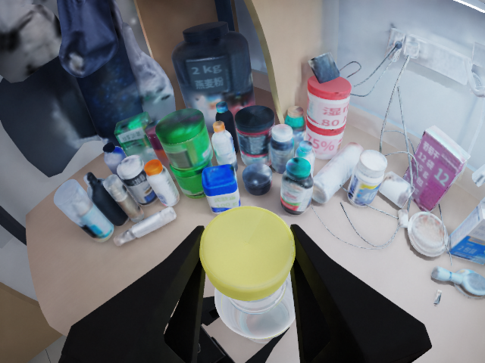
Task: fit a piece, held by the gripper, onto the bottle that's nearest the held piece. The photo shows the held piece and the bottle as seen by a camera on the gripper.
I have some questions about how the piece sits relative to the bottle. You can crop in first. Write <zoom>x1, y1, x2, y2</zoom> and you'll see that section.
<zoom>200, 180, 360, 340</zoom>
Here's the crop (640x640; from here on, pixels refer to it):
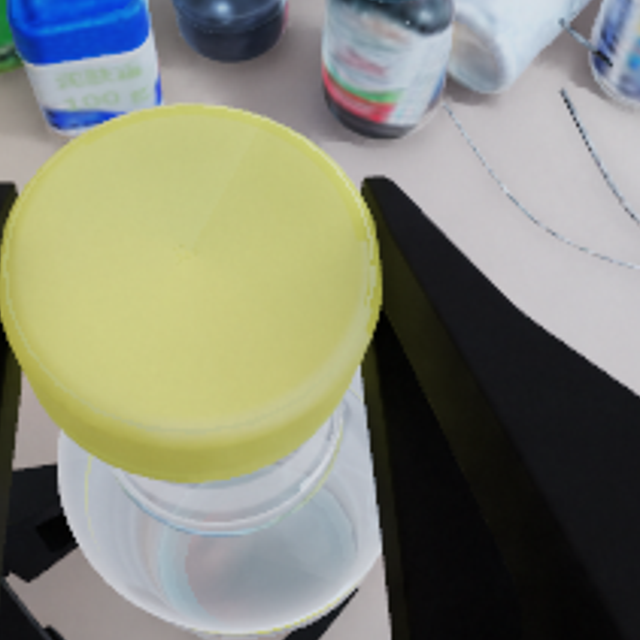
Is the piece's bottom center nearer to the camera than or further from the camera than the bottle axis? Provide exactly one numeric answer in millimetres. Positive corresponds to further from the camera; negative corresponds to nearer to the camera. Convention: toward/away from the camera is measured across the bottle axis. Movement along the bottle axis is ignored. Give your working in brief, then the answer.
Bottom at (190, 319), bottle at (208, 371)
Gap along the axis ≈ 27.9 mm
Pushed straight on, it lands at (210, 387)
Its miss has a component of 16.3 px nearer to the camera
Scale that way ≈ 6.23 px/mm
Offset = 16.3 / 6.23 = 2.6 mm
Answer: -2.6
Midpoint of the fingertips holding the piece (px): (189, 218)
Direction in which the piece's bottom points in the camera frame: [0.03, 0.66, 0.75]
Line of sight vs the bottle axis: 19°
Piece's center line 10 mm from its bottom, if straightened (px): (180, 286)
